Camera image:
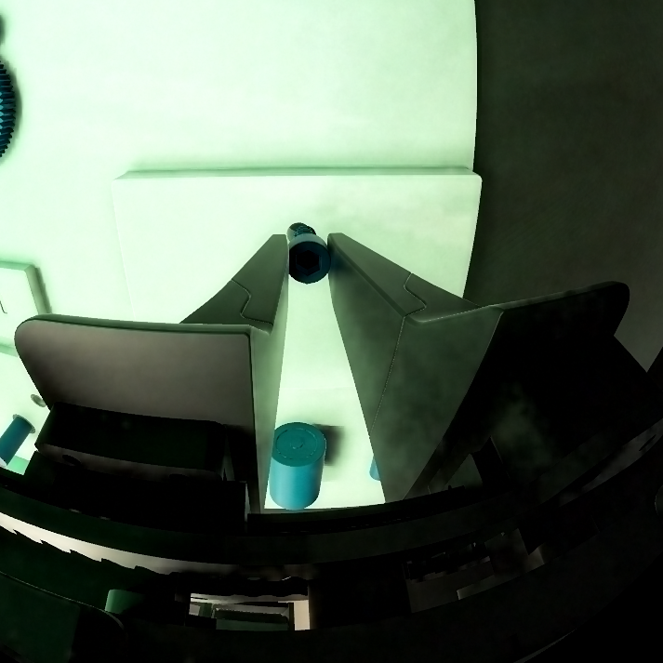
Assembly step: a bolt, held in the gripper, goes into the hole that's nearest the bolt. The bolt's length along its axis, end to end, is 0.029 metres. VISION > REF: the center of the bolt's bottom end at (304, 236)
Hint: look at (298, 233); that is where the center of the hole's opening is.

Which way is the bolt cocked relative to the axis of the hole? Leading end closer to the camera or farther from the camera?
Farther

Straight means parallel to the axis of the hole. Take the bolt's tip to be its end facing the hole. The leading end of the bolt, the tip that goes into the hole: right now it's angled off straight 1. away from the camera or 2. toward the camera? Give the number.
1

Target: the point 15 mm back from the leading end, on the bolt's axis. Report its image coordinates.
(306, 249)

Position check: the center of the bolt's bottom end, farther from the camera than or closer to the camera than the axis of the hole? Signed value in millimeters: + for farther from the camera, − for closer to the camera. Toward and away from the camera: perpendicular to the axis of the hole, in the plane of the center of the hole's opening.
-4

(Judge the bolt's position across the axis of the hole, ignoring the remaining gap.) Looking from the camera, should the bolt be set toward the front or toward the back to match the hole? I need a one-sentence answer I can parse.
It should be set toward the back.

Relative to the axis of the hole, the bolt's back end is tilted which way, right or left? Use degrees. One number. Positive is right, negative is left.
0

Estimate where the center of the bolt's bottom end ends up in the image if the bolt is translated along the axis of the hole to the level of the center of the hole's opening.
(303, 224)

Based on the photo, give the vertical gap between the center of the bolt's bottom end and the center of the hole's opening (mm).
12

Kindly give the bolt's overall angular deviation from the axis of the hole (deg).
6

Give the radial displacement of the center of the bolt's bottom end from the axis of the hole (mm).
4
